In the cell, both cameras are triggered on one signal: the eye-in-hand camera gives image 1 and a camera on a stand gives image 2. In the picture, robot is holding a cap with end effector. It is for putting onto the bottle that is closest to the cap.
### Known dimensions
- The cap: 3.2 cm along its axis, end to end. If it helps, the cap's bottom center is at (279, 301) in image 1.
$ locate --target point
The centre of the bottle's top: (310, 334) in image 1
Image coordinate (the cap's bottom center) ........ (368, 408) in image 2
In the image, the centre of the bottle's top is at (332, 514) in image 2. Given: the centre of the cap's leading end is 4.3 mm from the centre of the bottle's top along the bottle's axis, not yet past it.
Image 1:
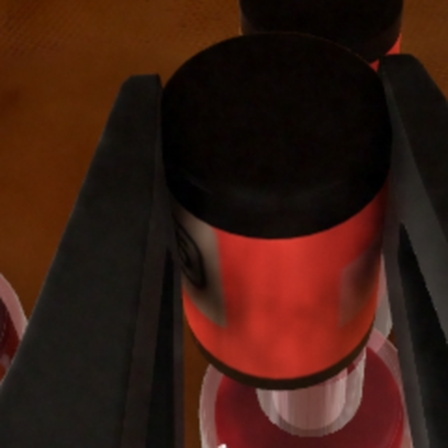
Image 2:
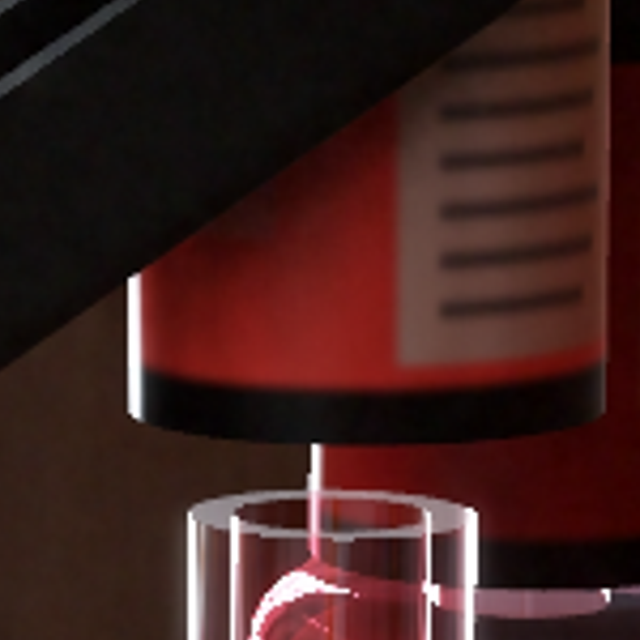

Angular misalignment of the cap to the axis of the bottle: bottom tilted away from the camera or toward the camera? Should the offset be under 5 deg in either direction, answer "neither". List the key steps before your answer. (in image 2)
If it were straight, the cap would be seen about 81° from end-on
It's seen about 81° from end-on
Its rear end leans 81 - 81 = 0°
So: neither
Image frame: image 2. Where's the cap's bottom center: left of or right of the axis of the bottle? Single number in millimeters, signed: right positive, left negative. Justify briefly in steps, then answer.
Bottom at (368, 408), bottle at (332, 514)
Gap along the axis ≈ 4.3 mm
Pushed straight on, it lands at (366, 502)
Its miss has a component of 34.4 px right
Scale that way ≈ 22.02 px/mm
Offset = 34.4 / 22.02 = 1.6 mm
So: 1.6
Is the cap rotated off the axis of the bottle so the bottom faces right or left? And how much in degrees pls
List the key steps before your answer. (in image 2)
Bottom at (368, 408)
10 mm back along its center line: (367, 190)
If it were straight, that would be at (371, 190)
The difference has a component of 3.8 px left
At about 22.07 px/mm, that's 3.8 / 22.07 = 0.2 mm
Its rear end leans asin(0.2 / 10) = 1° that way, so its bottom points right
So: right, 1 deg
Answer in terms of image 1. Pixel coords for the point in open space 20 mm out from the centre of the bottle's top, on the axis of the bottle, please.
(312, 224)
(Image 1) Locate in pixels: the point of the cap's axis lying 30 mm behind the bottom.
(273, 117)
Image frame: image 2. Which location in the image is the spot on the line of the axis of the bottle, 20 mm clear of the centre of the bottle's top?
(338, 75)
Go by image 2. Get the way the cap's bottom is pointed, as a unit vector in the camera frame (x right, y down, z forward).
[0.01, 0.98, 0.19]
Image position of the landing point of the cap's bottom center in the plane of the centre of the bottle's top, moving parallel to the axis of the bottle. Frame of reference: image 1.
(280, 323)
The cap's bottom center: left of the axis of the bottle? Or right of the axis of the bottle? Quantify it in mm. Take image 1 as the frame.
left, 3.4 mm
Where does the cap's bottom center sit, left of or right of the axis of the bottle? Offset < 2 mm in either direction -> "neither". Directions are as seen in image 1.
left
